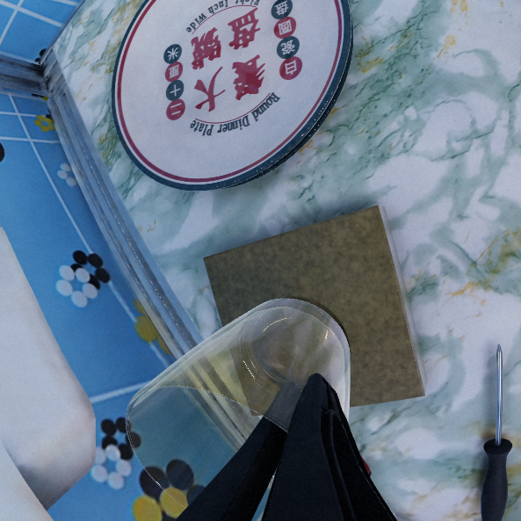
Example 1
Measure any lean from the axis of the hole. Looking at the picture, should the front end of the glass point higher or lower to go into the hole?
lower

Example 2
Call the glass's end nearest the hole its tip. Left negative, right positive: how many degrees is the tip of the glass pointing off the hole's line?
-4°

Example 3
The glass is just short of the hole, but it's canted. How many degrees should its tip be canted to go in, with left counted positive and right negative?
-4°

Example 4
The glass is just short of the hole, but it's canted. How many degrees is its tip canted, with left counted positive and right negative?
+4°

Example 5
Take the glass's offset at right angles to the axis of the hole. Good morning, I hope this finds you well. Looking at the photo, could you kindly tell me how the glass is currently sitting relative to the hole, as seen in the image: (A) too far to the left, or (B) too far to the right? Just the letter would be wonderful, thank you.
B

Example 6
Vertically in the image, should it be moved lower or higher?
Lower

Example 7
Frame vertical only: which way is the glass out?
Toward the top
